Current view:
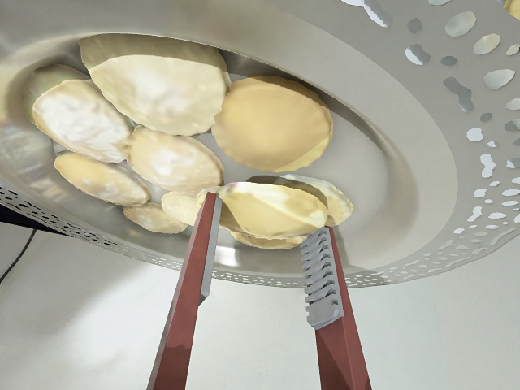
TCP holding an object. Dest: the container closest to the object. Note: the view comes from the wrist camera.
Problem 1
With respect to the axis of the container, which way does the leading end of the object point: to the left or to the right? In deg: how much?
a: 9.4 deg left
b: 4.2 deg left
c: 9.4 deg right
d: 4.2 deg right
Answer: b
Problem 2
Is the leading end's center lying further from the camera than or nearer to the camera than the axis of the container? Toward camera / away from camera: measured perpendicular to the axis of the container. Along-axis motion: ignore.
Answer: Nearer
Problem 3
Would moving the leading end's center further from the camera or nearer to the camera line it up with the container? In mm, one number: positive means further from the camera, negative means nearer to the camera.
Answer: +35.3
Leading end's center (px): (270, 212)
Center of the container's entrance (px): (212, 220)
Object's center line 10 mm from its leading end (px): (269, 231)
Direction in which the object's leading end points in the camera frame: [0.08, -0.84, 0.53]
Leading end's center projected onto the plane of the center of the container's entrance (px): (271, 204)
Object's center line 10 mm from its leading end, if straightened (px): (267, 231)
